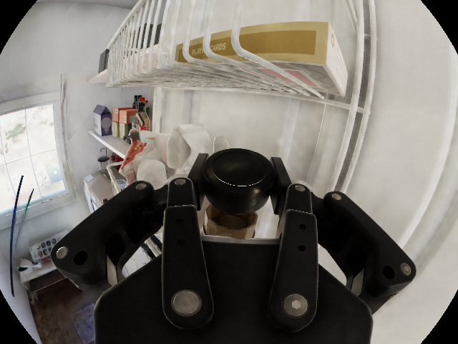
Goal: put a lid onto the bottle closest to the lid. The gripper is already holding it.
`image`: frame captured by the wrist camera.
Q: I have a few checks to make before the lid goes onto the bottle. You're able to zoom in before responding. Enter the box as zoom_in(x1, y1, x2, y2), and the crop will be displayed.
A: zoom_in(150, 150, 280, 280)
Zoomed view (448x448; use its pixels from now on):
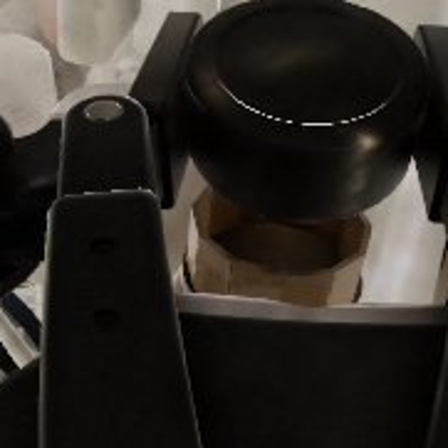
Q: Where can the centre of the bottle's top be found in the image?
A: (282, 217)
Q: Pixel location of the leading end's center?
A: (300, 132)
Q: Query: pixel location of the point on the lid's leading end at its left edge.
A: (189, 117)
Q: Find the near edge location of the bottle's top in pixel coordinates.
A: (272, 275)
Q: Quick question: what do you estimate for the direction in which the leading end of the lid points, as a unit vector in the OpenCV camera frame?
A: [-0.03, 0.77, 0.63]
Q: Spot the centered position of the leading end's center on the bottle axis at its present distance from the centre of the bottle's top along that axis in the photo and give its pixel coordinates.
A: (297, 132)
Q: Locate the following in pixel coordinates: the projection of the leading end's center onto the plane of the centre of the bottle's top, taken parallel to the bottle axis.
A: (285, 217)
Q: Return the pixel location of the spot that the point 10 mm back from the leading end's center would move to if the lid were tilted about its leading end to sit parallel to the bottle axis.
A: (308, 86)
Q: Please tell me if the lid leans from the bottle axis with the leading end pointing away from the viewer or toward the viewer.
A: away
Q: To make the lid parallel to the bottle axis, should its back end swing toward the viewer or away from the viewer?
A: away
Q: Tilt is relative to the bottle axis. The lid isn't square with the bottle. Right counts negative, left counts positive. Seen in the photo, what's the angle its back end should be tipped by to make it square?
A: -3°
